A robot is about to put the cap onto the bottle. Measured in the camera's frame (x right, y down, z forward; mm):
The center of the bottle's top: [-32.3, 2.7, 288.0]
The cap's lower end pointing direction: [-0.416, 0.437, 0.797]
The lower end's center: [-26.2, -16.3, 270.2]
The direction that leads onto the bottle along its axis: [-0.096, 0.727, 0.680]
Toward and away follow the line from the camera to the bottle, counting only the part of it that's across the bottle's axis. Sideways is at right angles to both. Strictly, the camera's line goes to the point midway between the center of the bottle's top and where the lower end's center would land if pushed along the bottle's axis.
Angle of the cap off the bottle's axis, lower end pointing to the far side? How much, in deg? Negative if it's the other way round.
19
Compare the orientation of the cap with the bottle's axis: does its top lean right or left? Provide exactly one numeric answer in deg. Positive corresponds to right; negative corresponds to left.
18
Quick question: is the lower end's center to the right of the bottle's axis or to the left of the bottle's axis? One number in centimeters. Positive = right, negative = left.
0.36
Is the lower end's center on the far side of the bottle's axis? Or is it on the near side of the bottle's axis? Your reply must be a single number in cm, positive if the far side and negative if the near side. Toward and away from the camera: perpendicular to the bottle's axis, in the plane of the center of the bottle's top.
-0.03
